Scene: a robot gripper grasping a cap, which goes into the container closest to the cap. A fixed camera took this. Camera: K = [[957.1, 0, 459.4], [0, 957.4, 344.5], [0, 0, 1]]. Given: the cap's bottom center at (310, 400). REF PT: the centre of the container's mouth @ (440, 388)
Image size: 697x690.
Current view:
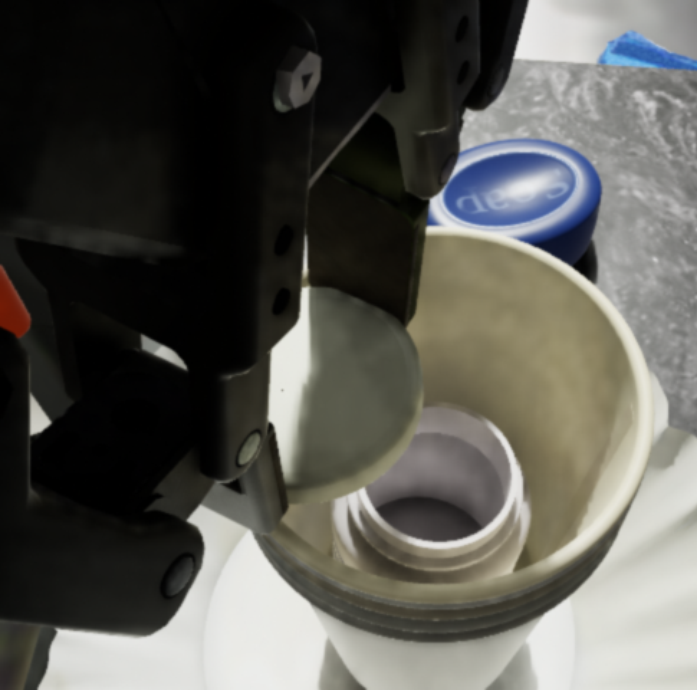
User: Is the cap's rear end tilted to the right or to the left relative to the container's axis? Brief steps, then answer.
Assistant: Bottom at (310, 400)
10 mm back along its center line: (301, 372)
If it were straight, that would be at (304, 372)
The difference has a component of 3.1 px to the left
At about 5.56 px/mm, that's 3.1 / 5.56 = 0.6 mm
Its rear end leans asin(0.6 / 10) = 3° that way, so its bottom points to the right
Final answer: left
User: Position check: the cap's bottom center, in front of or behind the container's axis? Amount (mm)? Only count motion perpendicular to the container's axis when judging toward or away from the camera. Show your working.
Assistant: Bottom at (310, 400), container at (440, 388)
Gap along the axis ≈ 3.2 mm
Pushed straight in, it lands at (311, 408)
Its miss has a component of 10.6 px toward the viewer
Scale that way ≈ 4.42 px/mm
Offset = 10.6 / 4.42 = 2.4 mm
Final answer: 2.4 mm in front
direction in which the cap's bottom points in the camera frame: [0.02, 0.55, 0.83]
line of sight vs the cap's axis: 32 degrees
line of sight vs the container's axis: 31 degrees
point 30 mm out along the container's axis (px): (444, 298)
